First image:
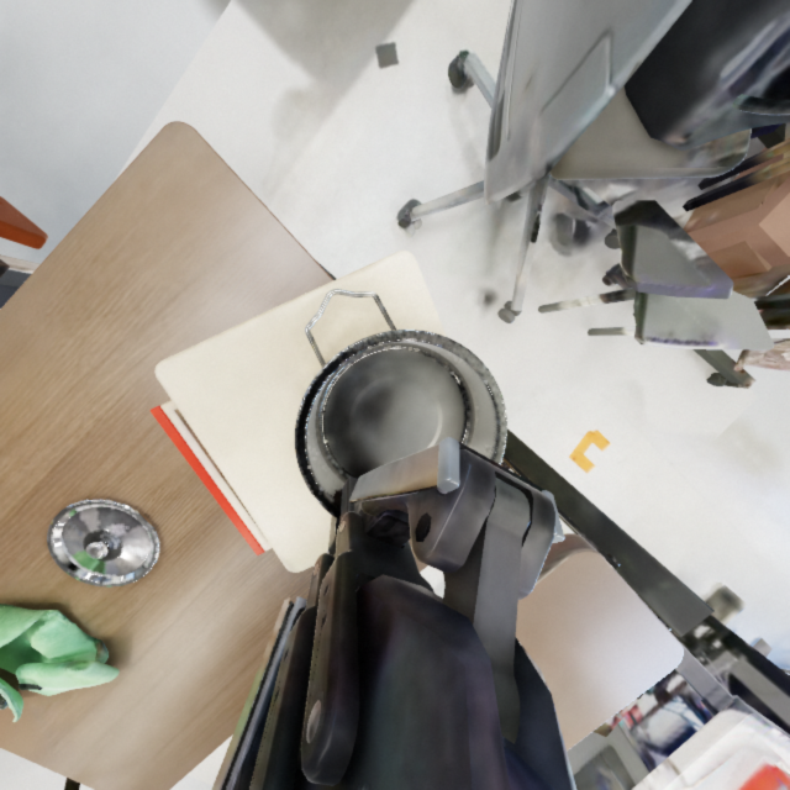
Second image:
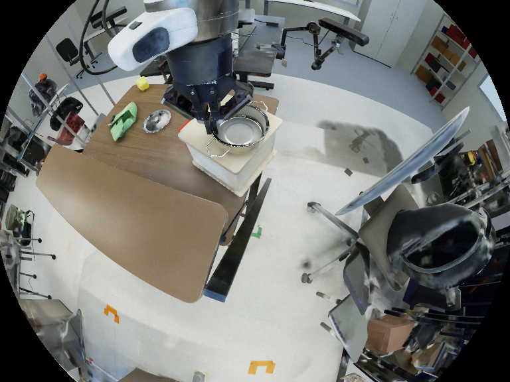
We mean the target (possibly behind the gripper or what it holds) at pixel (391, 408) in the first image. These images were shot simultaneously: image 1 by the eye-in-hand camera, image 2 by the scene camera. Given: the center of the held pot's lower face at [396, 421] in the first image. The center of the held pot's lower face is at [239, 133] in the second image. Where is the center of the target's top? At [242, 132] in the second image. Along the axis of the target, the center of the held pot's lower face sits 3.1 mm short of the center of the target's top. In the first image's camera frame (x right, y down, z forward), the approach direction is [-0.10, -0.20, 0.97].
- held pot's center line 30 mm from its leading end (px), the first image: [406, 439]
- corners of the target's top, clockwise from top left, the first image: [249, 318], [411, 243], [505, 480], [374, 541]
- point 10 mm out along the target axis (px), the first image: [392, 412]
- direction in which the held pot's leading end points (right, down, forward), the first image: [-0.15, -0.18, 0.97]
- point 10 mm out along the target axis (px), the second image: [242, 128]
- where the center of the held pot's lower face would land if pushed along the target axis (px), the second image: [239, 134]
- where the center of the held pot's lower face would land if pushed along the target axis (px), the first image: [396, 420]

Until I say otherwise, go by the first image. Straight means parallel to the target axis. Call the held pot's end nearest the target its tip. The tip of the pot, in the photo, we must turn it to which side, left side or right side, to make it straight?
right

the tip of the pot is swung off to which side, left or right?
left

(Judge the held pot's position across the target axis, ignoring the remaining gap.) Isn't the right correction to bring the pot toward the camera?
Yes

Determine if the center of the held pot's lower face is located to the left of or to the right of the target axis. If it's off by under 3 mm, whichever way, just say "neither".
neither

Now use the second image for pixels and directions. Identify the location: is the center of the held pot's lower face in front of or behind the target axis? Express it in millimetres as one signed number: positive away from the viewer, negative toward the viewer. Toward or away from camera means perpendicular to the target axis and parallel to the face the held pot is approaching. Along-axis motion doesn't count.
-5.7

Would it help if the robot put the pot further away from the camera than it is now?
Yes

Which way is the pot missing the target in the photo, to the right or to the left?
It's missing it to the left.
